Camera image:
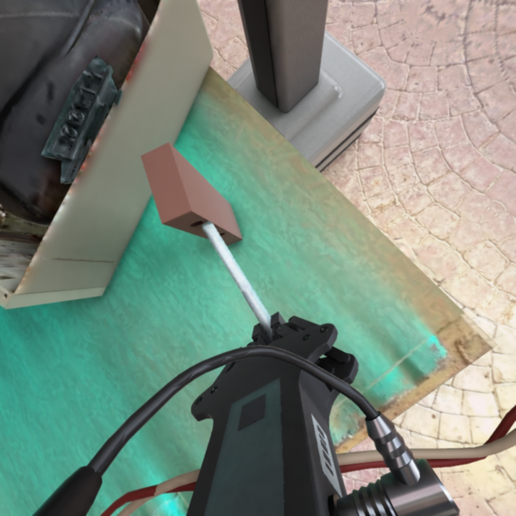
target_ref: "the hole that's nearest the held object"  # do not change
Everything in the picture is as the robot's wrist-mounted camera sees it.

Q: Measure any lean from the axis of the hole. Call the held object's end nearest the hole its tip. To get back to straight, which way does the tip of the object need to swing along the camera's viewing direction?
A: Toward the camera
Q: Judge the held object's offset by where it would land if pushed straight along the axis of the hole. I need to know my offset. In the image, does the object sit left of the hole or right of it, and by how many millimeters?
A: Right of it, 8.0 mm
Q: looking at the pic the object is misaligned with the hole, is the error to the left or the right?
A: to the right
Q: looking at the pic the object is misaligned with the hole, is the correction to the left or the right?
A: to the left
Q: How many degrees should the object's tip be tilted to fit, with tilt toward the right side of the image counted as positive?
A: 12°
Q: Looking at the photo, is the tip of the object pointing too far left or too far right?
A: It's pointing too far left.
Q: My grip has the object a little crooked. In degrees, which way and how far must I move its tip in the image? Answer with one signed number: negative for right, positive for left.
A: -12°
